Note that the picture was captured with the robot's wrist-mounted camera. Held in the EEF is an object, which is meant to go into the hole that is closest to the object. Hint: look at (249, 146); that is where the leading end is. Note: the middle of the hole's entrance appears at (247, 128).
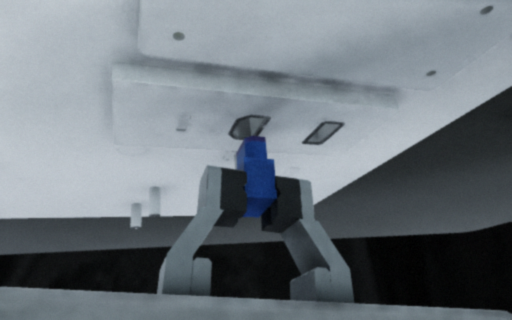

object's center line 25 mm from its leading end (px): (254, 202)
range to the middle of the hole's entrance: 15.8 cm
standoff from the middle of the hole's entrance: 9.7 mm
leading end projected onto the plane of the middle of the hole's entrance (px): (247, 126)

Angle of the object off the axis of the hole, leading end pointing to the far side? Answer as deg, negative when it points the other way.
6

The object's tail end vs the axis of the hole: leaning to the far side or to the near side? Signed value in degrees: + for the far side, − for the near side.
-6

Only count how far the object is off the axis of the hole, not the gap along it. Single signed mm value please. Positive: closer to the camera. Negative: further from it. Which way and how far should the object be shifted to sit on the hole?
-1.9

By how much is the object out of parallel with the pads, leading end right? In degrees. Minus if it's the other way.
-5
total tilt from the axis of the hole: 6 degrees
